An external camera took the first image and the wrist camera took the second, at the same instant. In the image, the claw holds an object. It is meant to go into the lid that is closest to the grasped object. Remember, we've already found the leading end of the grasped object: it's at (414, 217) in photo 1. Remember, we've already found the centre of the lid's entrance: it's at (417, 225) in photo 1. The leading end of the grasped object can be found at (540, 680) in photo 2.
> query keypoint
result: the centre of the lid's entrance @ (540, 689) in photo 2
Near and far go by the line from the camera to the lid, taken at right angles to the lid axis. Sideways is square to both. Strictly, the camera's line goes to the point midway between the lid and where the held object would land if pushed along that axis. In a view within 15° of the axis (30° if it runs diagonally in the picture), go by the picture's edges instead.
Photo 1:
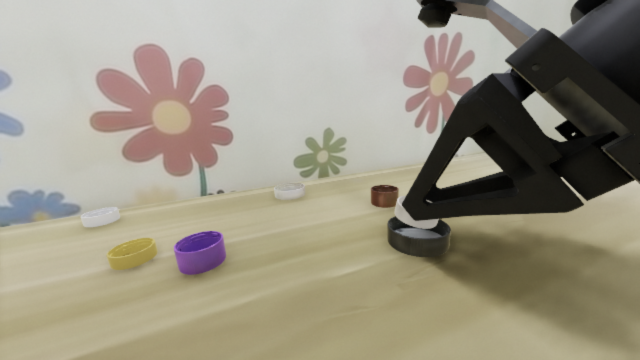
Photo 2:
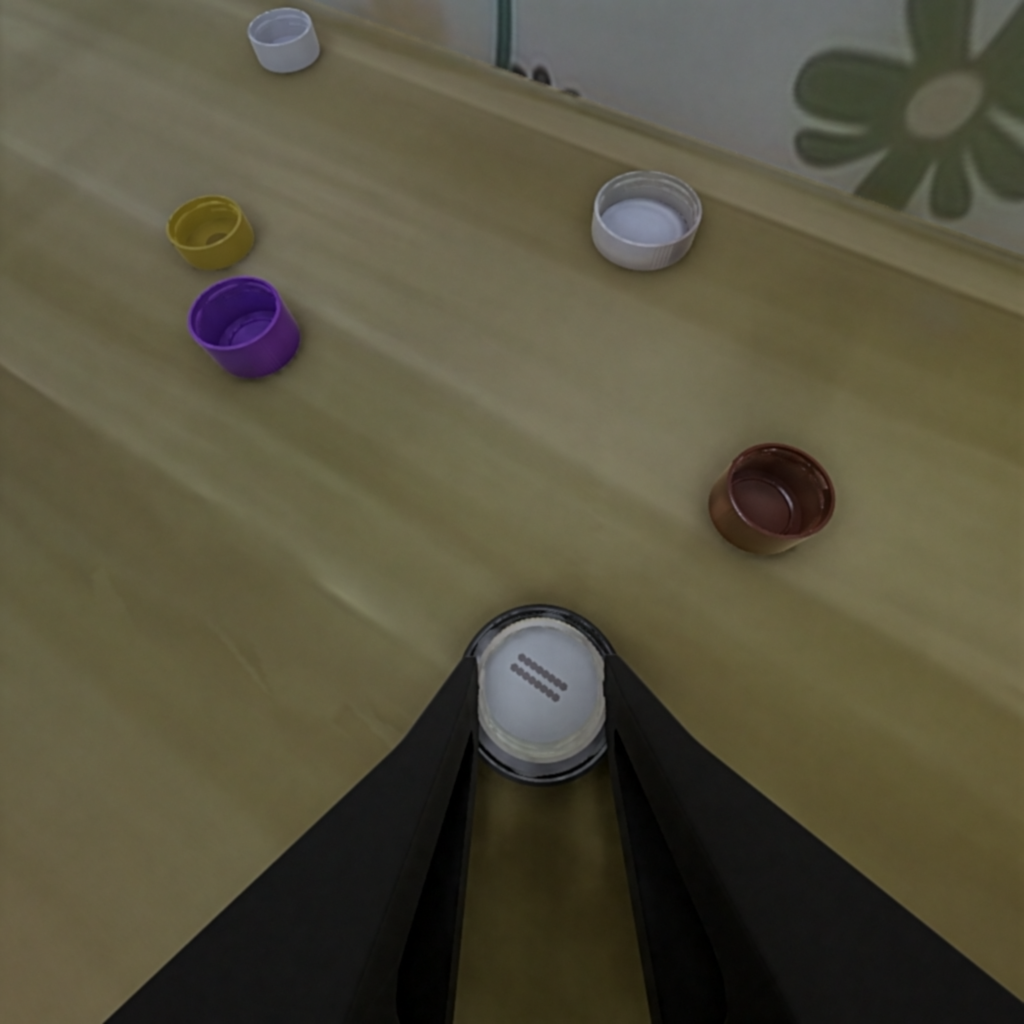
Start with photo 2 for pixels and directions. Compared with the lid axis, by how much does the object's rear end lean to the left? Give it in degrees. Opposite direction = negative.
1

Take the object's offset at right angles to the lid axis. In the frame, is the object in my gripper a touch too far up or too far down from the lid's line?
up

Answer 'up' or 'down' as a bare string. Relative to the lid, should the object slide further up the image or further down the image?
down

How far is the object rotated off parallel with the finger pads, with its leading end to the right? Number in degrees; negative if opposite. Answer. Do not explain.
0

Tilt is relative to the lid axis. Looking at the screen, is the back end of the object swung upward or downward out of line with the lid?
downward

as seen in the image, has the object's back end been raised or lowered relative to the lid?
it's been lowered.
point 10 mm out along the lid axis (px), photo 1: (418, 212)
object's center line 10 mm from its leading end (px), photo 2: (541, 689)
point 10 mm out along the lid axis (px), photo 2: (541, 689)
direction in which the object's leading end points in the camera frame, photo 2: [0.04, 0.14, 0.99]
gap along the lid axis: 5 mm
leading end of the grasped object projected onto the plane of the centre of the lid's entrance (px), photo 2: (539, 681)
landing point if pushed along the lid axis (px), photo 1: (414, 224)

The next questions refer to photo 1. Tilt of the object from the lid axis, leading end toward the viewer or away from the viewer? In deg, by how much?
away, 4 degrees

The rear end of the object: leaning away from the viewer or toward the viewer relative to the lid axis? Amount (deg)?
toward, 4 degrees
